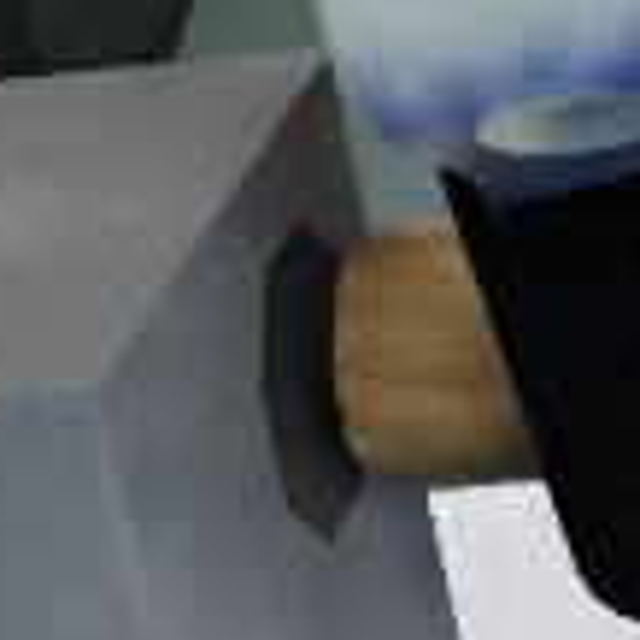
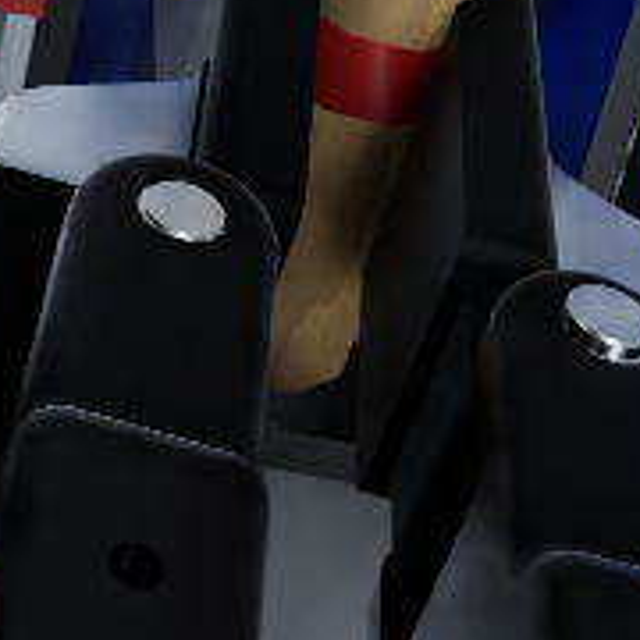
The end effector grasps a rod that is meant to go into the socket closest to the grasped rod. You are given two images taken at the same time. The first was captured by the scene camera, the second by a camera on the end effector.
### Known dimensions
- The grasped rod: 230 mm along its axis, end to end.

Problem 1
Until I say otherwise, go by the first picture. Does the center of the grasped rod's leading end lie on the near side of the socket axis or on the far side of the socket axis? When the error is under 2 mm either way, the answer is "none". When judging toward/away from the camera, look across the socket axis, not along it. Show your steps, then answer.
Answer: The first picture: leading end at [370, 357], socket at [315, 382]
The second picture: leading end at [258, 347], socket at [319, 382]
Let g be the gap along the axis, d the offset away from the first picture's camera, and s the offset downward in the first picture
s ≈ -1.0 mm
In the first picture it looks 2.8 mm out along the axis: 0.94 g + 0.33 d = 2.8
In the second picture it looks -5.1 mm across the axis (right is positive): -0.98 d + 0.19 s = -5.1
Solving: g = 1.2 mm, d = 5.0 mm
=> Far side
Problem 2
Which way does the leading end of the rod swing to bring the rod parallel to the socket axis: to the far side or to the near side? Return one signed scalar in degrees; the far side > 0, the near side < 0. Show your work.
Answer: Leading end at [370, 357]
10 mm back along its center line: [562, 347]
If it were straight, that would be at [564, 340]
The difference has a component of 2.6 px to the near side
At about 5.55 px/mm, that's 2.6 / 5.55 = 0.5 mm
Its back end leans asin(0.5 / 10) = 3° that way, so its leading end points to the far side
=> -3
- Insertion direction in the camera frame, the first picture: [-0.95, 0.08, 0.29]
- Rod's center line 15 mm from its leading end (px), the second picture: [317, 177]
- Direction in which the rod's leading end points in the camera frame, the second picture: [-0.27, 0.91, 0.32]
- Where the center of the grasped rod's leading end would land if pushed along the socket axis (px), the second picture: [255, 361]
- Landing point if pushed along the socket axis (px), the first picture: [346, 359]
